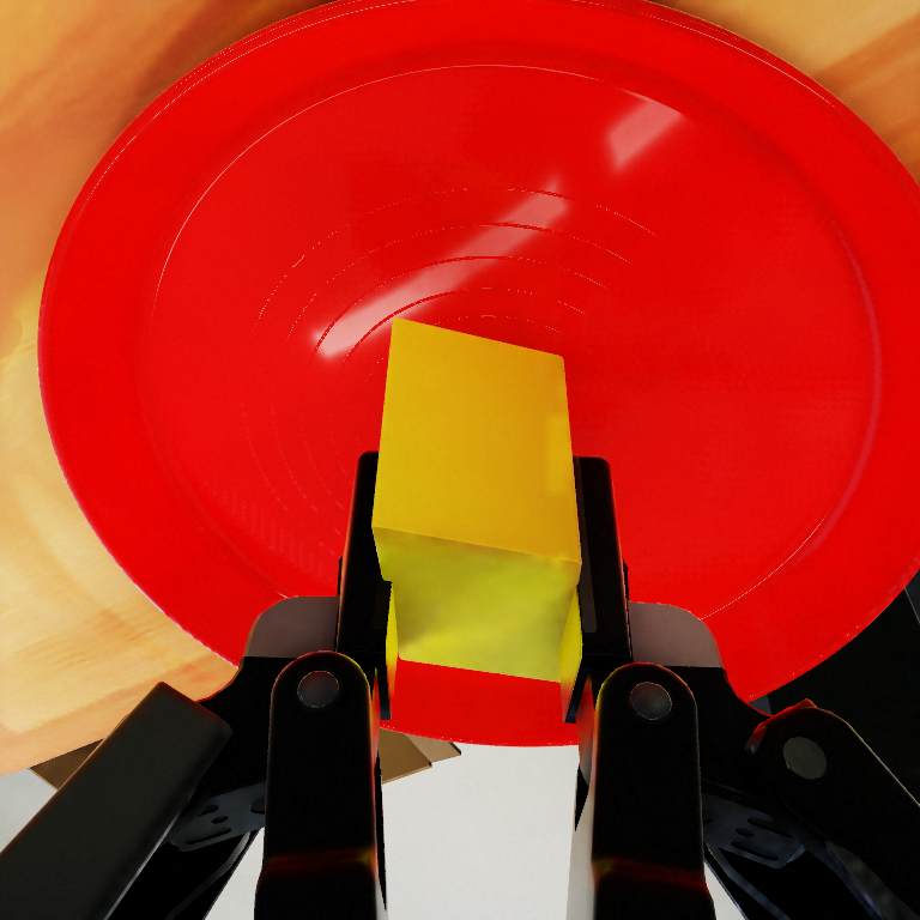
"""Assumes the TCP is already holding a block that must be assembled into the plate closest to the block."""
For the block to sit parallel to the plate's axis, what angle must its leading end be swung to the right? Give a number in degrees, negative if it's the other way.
5
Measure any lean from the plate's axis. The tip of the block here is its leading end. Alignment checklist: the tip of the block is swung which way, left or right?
left
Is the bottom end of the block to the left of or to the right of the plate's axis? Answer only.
Left
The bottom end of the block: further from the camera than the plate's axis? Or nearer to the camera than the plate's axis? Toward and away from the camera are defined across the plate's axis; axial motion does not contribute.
Nearer
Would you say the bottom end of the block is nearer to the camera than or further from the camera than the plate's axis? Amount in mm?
Nearer, 25 mm
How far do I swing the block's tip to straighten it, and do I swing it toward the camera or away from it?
12°, away from the camera
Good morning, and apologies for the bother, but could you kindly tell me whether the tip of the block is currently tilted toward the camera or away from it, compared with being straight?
Toward
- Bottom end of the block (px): [481, 416]
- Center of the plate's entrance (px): [486, 493]
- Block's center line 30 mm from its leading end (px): [481, 561]
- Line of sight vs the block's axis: 48°
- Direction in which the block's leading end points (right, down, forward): [0.02, -0.78, 0.63]
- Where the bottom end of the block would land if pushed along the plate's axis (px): [485, 389]
